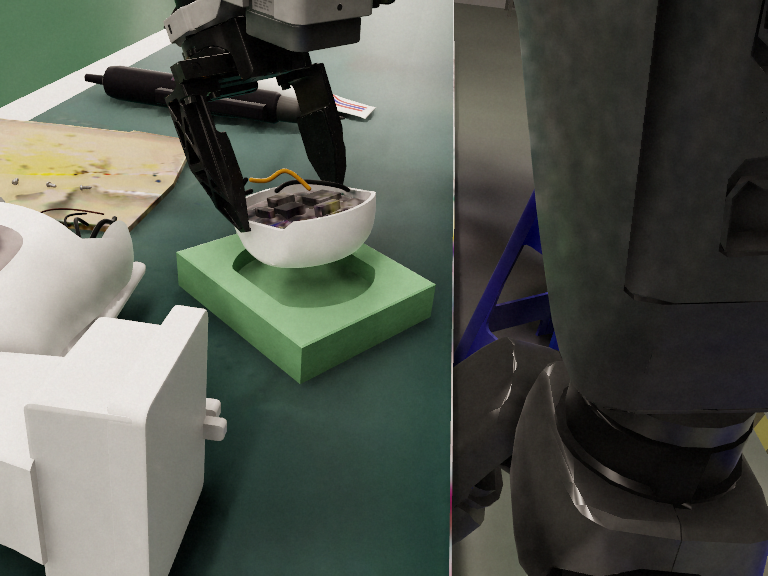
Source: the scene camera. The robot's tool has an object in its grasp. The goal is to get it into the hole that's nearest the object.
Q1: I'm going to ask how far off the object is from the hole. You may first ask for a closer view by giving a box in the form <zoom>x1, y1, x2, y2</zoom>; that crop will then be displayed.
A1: <zoom>140, 90, 420, 370</zoom>
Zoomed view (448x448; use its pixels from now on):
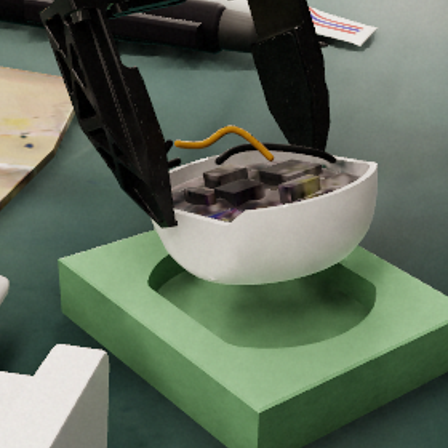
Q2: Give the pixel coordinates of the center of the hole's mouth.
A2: (263, 285)
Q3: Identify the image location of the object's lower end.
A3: (272, 253)
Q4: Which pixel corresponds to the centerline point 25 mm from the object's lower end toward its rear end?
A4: (261, 186)
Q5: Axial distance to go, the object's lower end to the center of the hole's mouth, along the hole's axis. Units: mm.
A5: 11.2 mm
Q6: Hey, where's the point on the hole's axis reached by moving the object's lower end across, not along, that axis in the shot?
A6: (264, 258)
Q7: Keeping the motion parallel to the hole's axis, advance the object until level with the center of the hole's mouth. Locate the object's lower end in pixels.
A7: (270, 280)
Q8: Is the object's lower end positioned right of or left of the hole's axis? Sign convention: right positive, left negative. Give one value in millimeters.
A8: +2.5
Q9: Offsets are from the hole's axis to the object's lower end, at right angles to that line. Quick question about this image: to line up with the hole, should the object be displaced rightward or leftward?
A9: It should be displaced leftward.
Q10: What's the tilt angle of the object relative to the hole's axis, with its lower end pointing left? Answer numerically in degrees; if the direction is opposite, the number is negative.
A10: -11.0
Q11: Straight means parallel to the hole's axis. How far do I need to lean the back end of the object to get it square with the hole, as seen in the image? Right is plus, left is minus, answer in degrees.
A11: 11.0°
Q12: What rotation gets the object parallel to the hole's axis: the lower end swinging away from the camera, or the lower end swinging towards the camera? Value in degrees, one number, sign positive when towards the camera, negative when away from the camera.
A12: -9.0
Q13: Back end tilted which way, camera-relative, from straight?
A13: Away from the camera.
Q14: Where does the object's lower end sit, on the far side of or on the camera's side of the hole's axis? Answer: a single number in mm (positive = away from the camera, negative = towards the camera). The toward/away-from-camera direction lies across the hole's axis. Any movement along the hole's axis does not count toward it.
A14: +3.9
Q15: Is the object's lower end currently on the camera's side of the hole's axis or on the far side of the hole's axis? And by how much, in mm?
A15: 3.9 mm to the far side
